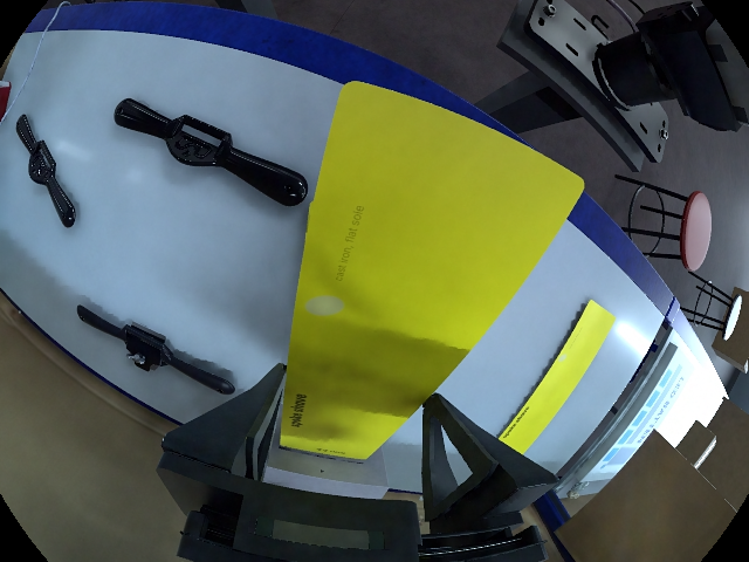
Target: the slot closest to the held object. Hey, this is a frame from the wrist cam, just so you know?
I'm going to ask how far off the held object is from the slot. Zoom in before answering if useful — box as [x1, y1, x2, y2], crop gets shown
[180, 190, 540, 550]
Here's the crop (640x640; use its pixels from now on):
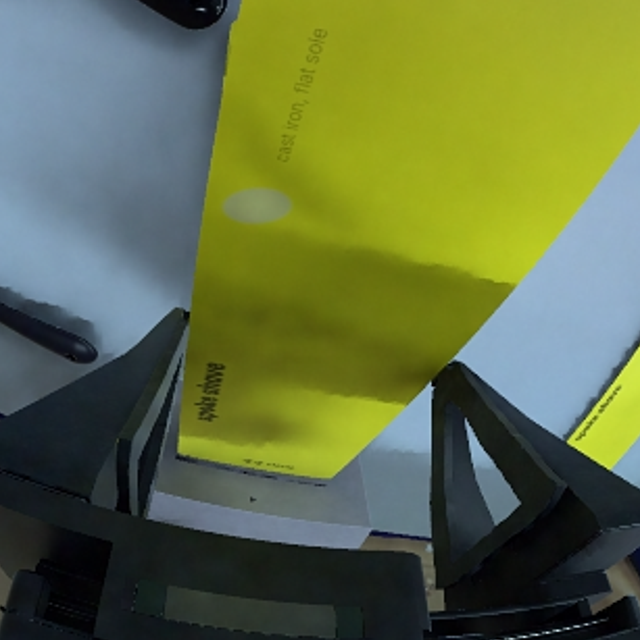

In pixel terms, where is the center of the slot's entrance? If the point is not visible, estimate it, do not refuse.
(253, 473)

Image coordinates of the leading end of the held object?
(254, 468)

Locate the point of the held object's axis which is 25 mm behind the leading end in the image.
(263, 454)

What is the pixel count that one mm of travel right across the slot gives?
2.1

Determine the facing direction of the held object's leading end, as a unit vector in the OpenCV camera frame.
[-0.29, 0.73, 0.62]

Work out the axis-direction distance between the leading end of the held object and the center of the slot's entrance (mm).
4

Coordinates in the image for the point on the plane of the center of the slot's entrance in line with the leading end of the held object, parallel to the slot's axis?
(253, 472)

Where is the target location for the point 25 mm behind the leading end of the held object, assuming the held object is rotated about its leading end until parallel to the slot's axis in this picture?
(267, 435)

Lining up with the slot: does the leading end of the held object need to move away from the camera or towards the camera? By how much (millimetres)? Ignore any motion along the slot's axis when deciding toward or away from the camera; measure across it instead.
0 mm

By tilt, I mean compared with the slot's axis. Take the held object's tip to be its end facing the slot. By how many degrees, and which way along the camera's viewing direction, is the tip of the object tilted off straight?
24° away from the camera

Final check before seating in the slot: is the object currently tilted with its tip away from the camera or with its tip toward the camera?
It is tilted with its tip 24° away from the camera.
